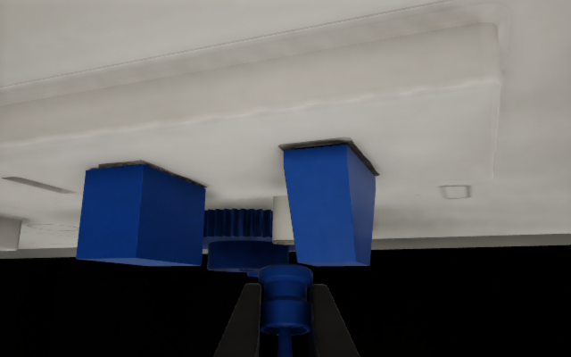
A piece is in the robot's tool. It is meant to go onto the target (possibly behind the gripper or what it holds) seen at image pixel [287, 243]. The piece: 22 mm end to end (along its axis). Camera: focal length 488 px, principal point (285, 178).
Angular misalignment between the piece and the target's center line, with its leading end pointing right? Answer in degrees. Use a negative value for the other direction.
0
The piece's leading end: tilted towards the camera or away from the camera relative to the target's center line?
away
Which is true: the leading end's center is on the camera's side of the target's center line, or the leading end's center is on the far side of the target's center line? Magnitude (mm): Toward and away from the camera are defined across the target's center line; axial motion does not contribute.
Can't tell exactly from this view: somewhere between 1 mm to the camera's side and 10 mm to the far side. A closer look or another angle would help.
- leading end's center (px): (285, 272)
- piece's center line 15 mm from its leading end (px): (285, 329)
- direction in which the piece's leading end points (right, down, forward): [0.01, -0.87, 0.48]
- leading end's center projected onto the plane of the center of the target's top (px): (285, 244)
